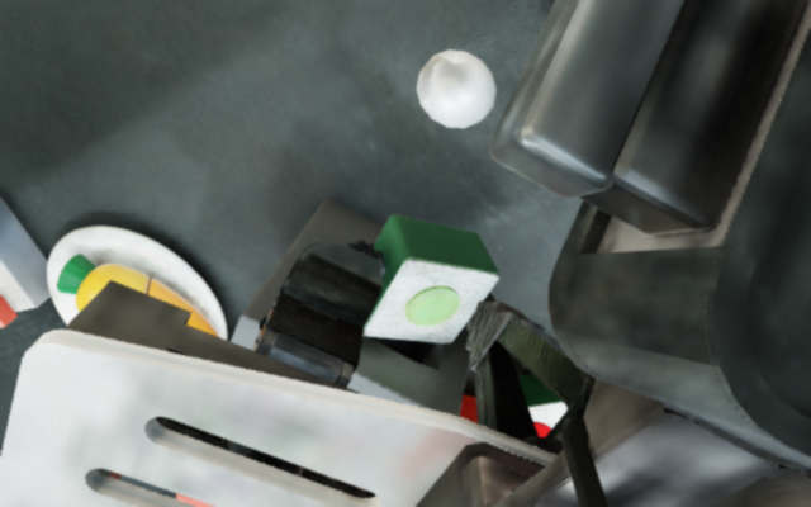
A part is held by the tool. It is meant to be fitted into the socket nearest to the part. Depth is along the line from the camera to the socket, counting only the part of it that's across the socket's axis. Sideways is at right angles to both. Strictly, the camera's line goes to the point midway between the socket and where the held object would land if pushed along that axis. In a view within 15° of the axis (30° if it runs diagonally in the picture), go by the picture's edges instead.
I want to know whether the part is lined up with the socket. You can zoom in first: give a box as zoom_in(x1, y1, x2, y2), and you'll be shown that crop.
zoom_in(290, 220, 470, 400)
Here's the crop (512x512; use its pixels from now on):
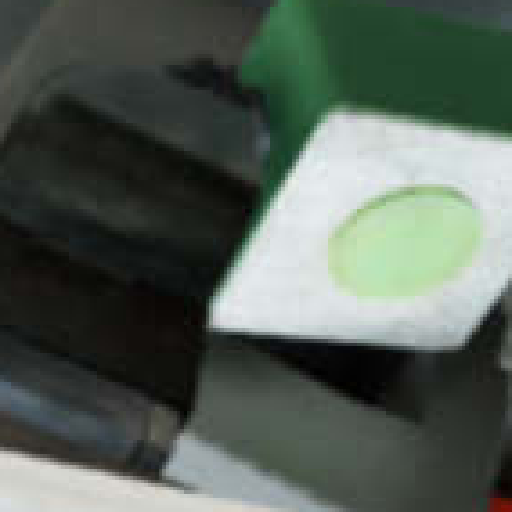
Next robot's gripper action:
Roll the part 30° clockwise, as seen from its rear end. Then slide it straight in.
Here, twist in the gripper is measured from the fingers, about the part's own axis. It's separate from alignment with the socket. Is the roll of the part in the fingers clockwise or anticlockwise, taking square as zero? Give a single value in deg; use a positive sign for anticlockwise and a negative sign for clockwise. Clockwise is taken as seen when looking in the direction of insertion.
23
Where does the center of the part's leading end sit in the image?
(311,276)
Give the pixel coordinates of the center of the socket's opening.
(299,293)
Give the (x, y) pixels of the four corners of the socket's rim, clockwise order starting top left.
(189,165), (450,301), (419,433), (129,284)
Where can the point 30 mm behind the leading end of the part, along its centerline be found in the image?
(418,111)
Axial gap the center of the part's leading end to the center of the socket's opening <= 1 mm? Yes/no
no
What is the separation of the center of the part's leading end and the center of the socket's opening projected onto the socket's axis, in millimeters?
3.6 mm
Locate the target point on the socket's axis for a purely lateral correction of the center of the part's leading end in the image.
(310,275)
